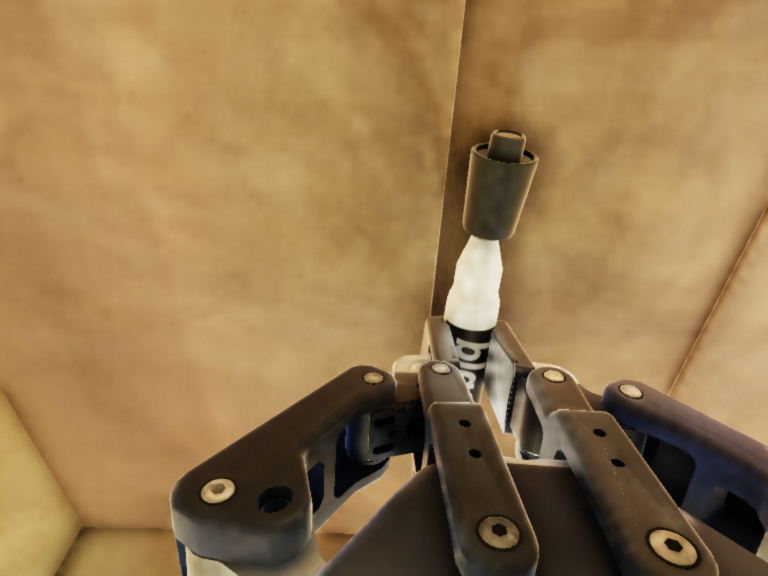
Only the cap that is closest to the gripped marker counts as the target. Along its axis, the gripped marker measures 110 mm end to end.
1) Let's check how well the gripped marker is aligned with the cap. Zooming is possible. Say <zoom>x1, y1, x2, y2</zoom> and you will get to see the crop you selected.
<zoom>370, 160, 570, 360</zoom>
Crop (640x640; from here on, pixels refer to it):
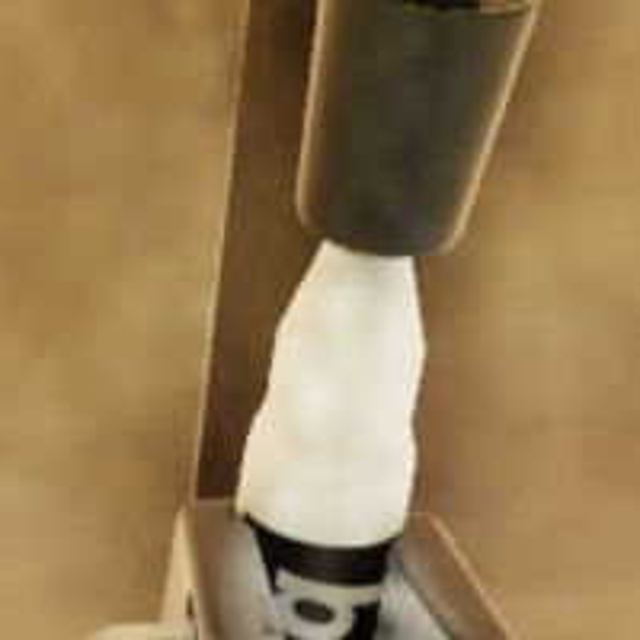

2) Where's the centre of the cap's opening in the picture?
(377, 216)

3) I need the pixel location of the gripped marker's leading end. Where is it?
(368, 245)

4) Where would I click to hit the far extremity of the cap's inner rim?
(384, 184)

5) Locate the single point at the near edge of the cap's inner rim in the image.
(370, 251)

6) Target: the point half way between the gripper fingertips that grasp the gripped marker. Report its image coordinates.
(296, 581)

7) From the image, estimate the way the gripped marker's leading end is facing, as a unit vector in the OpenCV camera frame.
[0.08, -0.90, -0.44]

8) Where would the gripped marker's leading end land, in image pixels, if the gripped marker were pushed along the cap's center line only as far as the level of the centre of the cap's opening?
(376, 205)

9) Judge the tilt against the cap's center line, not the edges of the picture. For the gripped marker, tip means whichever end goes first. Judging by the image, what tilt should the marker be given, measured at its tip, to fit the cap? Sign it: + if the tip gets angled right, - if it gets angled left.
2°

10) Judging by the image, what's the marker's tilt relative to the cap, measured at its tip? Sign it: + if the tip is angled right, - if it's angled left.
-2°

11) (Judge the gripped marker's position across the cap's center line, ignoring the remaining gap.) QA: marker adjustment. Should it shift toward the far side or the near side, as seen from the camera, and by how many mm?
Near side, 2.3 mm

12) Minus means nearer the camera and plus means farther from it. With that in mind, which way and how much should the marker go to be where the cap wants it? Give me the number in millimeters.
-2.3 mm

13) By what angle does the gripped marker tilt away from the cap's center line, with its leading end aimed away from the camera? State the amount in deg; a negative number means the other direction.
8

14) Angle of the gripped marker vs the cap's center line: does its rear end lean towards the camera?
yes
